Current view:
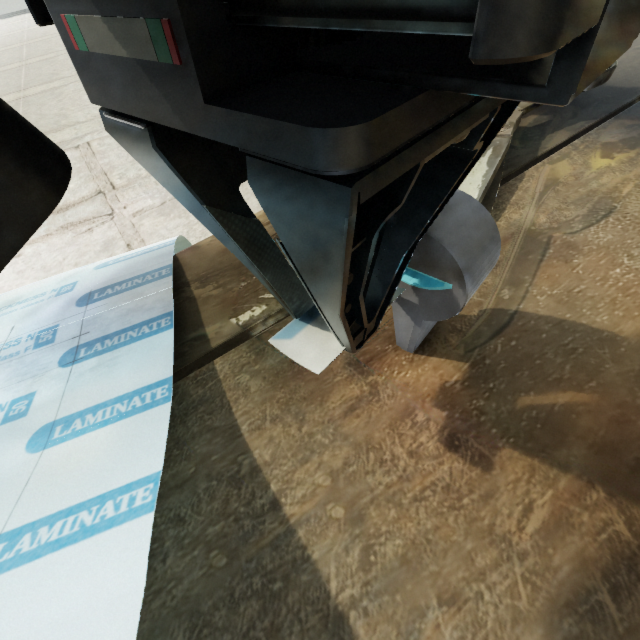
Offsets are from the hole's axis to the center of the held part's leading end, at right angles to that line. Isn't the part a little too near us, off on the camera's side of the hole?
No
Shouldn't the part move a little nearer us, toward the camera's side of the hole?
Yes
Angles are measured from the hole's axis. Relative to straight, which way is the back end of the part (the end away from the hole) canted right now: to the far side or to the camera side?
Camera side
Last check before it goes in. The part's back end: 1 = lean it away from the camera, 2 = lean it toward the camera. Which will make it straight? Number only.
1
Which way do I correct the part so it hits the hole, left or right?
right
